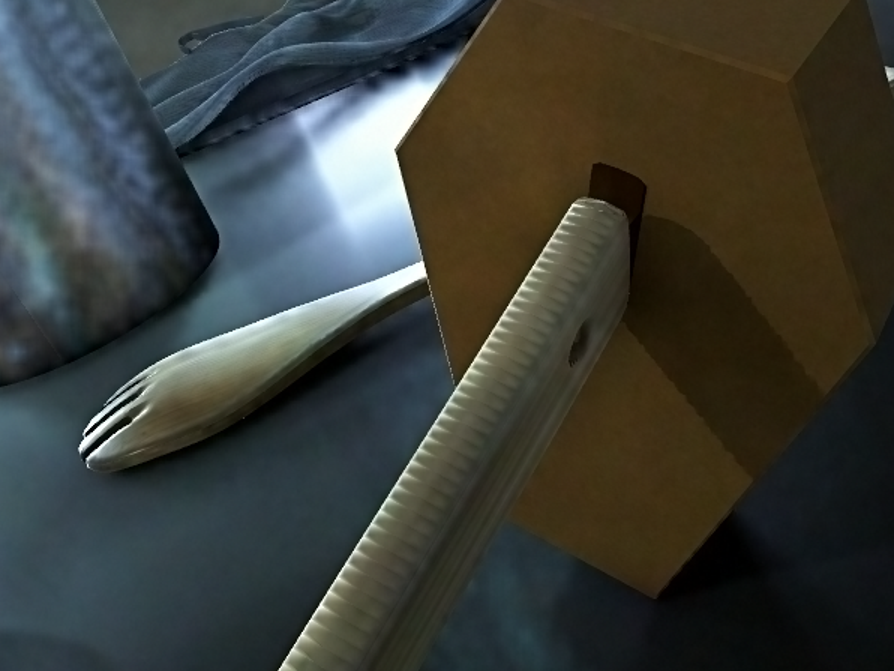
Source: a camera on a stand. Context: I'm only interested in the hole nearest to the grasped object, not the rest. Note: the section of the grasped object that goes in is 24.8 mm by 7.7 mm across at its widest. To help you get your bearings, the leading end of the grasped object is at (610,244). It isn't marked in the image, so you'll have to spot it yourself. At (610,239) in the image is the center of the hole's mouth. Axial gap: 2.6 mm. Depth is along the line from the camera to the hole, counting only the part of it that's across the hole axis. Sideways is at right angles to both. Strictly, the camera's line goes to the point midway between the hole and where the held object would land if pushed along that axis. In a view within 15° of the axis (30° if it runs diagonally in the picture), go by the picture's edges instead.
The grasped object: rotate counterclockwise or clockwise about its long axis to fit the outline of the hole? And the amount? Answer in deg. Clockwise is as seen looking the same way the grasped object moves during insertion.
clockwise, 0.5°
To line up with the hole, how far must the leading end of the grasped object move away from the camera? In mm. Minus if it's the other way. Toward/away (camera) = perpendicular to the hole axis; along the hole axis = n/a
1.8
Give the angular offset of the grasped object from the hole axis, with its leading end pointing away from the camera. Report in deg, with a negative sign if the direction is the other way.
-13.2
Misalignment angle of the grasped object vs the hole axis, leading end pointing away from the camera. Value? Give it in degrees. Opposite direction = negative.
-13.2
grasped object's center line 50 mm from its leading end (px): (417,546)
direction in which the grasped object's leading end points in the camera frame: [0.50, -0.72, 0.48]
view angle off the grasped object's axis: 58.1°
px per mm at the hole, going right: 6.9
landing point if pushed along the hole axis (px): (618,234)
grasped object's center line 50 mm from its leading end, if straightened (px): (406,493)
